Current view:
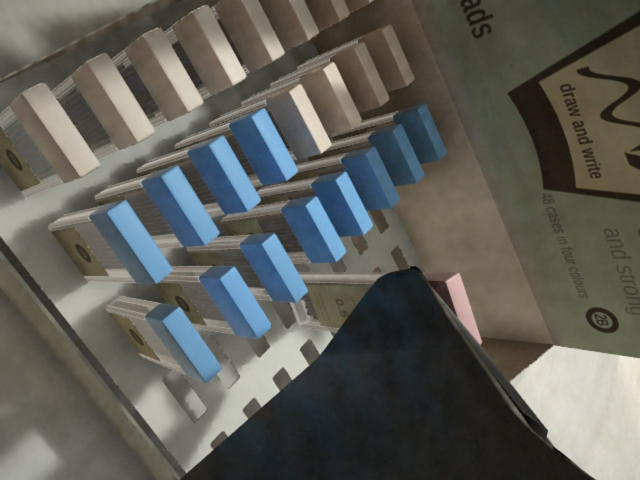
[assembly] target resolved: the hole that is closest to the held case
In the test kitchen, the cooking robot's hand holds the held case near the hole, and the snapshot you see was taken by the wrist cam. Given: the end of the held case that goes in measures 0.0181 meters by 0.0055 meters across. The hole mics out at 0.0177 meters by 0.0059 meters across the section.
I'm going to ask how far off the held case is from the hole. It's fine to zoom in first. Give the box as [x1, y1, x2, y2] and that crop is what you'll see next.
[180, 210, 350, 380]
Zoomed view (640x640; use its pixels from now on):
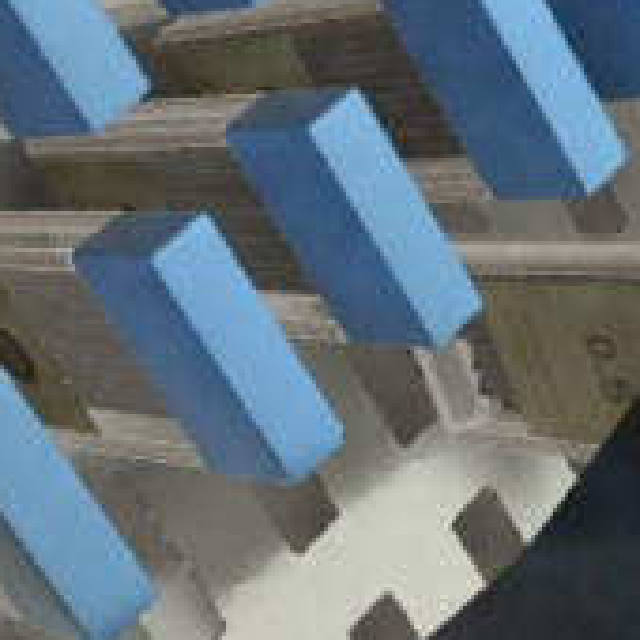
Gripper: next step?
Tilt the held case's tail end 6° further from the camera, pivoting on its leading end. Roll it 13° anticlockwise, as seen from its tail end. Shift the held case 1.7 mm toward the bottom of the picture and 4.2 mm nearer to the camera. Then slide it straight in.
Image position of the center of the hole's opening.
(377, 353)
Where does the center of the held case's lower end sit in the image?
(434, 338)
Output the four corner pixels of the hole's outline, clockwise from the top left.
(305, 293), (350, 252), (445, 409), (403, 452)
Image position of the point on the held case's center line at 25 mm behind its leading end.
(600, 351)
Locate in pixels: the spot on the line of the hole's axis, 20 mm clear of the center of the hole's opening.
(523, 365)
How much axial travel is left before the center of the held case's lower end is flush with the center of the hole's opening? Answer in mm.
2.6 mm
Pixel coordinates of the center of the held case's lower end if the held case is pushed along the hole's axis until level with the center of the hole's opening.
(416, 337)
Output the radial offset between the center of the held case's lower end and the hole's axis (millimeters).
4.5 mm
